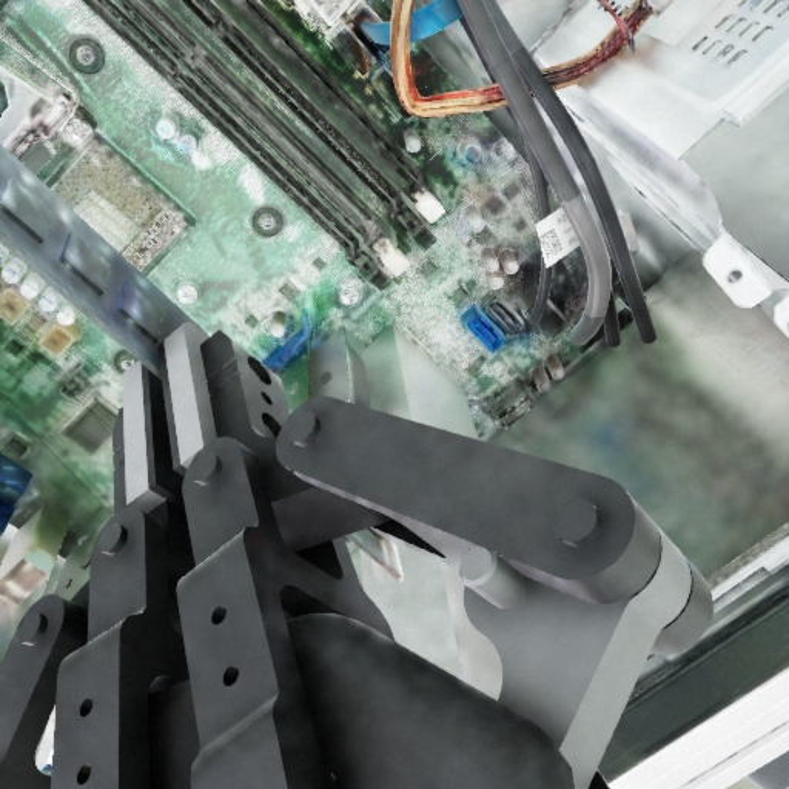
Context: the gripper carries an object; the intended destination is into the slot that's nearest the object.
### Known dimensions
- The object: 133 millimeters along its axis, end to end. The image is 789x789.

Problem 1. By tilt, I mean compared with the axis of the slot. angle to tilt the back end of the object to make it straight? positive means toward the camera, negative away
-8°
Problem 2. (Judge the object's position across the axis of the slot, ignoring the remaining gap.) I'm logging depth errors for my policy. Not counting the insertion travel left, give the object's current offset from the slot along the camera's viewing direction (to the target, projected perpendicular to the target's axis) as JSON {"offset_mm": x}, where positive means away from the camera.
{"offset_mm": -19}
